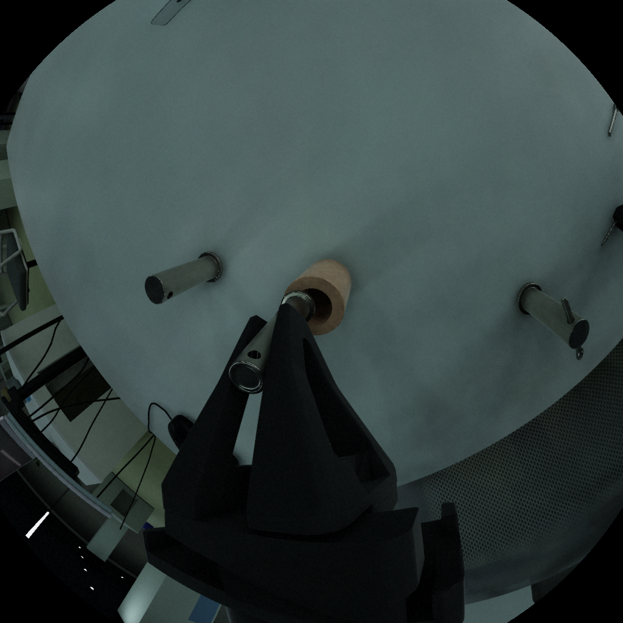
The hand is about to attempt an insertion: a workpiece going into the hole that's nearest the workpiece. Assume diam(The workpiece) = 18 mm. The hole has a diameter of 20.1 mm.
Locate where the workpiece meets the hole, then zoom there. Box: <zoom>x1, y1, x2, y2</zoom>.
<zoom>230, 250, 350, 370</zoom>
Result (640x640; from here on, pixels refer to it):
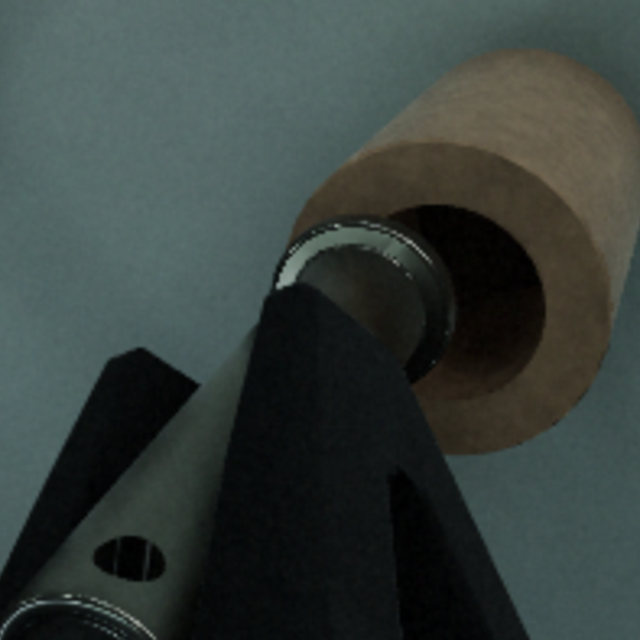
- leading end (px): (366, 300)
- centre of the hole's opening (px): (441, 305)
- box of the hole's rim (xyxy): [340, 204, 545, 400]
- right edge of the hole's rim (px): (545, 313)
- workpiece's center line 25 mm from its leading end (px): (285, 410)
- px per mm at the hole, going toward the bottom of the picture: 9.8
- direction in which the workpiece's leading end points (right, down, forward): [0.21, -0.37, 0.90]
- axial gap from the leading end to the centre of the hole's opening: 0 mm
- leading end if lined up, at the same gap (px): (441, 306)
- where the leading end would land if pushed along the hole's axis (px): (367, 299)
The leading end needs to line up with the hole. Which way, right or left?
right
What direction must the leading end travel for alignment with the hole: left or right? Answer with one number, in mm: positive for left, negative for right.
-7
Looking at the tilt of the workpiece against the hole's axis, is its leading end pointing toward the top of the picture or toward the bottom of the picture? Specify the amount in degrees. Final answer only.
up, 1 degree
